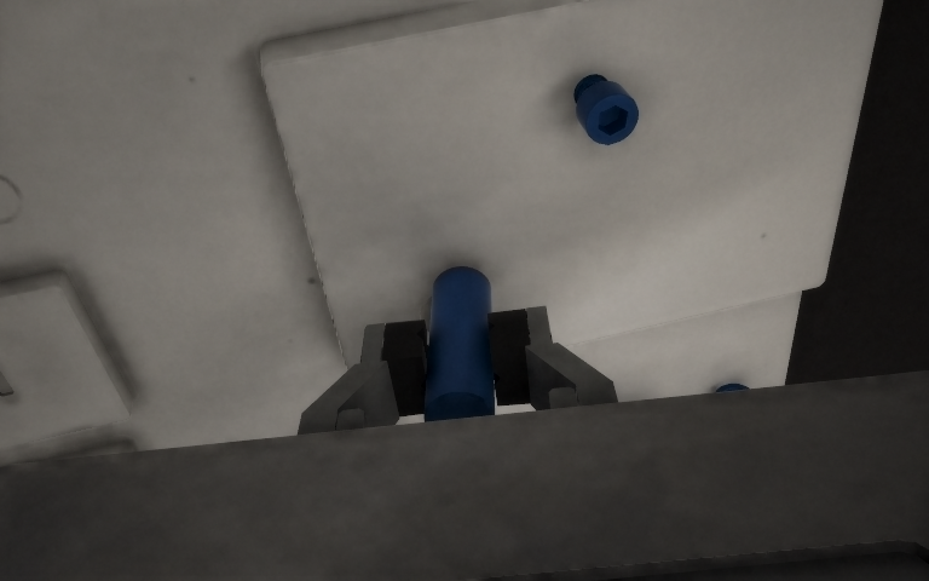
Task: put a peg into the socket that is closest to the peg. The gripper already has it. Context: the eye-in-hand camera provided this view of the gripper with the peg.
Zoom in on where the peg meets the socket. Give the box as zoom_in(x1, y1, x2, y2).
zoom_in(270, 230, 570, 530)
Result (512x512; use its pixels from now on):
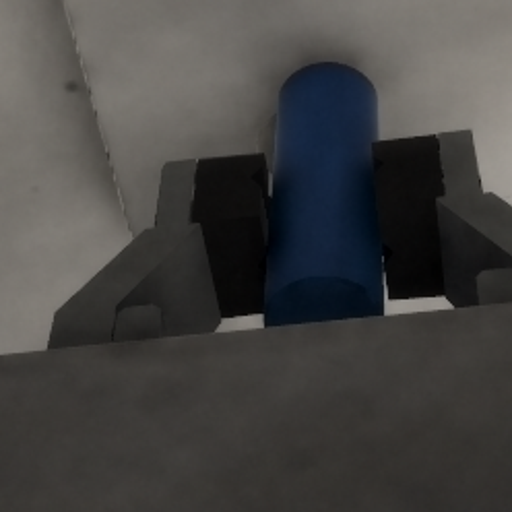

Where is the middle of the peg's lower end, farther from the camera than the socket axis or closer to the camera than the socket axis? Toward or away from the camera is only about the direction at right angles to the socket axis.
closer

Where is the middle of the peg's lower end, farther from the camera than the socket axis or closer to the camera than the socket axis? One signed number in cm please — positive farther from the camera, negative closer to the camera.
-0.97

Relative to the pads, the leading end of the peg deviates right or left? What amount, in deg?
2° right

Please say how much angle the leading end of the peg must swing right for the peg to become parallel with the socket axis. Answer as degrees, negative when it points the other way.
-11

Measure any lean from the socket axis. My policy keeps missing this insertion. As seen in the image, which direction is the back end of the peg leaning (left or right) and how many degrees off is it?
Left, 11 degrees

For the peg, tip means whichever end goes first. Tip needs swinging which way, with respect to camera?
Toward the camera.

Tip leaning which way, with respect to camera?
Away from the camera.
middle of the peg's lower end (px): (328, 101)
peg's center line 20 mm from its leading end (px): (326, 179)
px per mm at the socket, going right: 6.0
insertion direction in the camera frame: [-0.21, -0.60, 0.77]
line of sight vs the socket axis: 41°
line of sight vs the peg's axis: 35°
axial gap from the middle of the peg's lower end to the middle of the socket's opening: 0.35 cm
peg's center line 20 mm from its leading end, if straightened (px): (355, 182)
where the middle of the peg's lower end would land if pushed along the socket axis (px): (323, 88)
